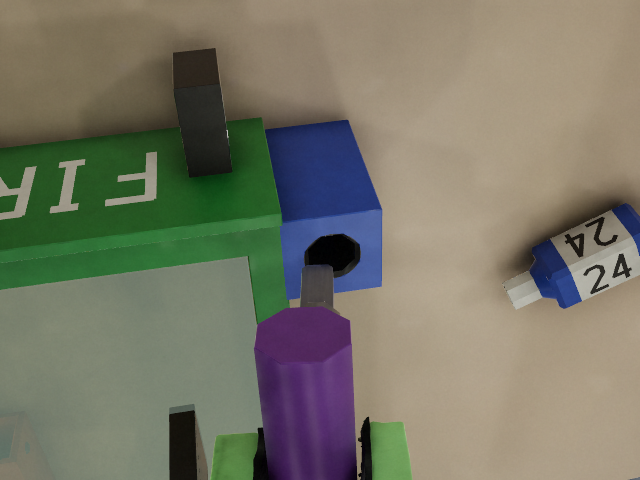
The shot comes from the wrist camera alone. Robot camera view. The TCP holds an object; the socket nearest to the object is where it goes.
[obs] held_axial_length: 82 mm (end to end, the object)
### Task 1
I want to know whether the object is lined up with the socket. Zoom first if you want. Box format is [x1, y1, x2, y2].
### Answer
[220, 210, 400, 390]
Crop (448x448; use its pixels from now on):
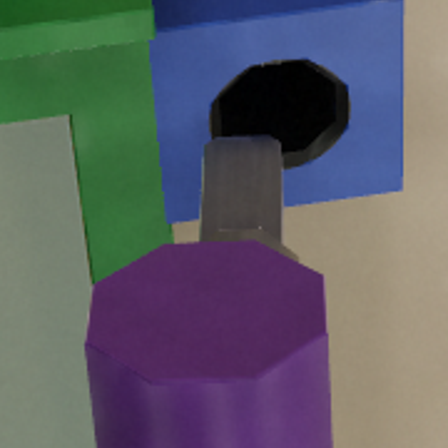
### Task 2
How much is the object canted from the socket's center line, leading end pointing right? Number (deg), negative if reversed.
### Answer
7
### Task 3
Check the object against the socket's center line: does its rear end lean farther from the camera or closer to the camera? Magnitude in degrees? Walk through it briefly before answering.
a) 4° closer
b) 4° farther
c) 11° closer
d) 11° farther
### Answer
If it were straight, the object would be seen about 42° from end-on
It's seen about 31° from end-on
Its rear end leans 42 - 31 = 11° closer to the camera, so its leading end points farther from the camera
So: c
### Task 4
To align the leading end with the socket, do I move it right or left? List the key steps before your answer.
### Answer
Leading end at (244, 160), socket at (280, 116)
Gap along the axis ≈ 9.4 mm
Pushed straight in, it lands at (230, 104)
Its miss has a component of 44.7 px left
Scale that way ≈ 9.09 px/mm
Offset = 44.7 / 9.09 = 4.9 mm
So: right
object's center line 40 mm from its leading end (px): (241, 397)
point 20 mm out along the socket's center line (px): (313, 239)
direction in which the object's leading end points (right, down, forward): [0.00, -0.48, 0.88]
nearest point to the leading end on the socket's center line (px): (295, 171)
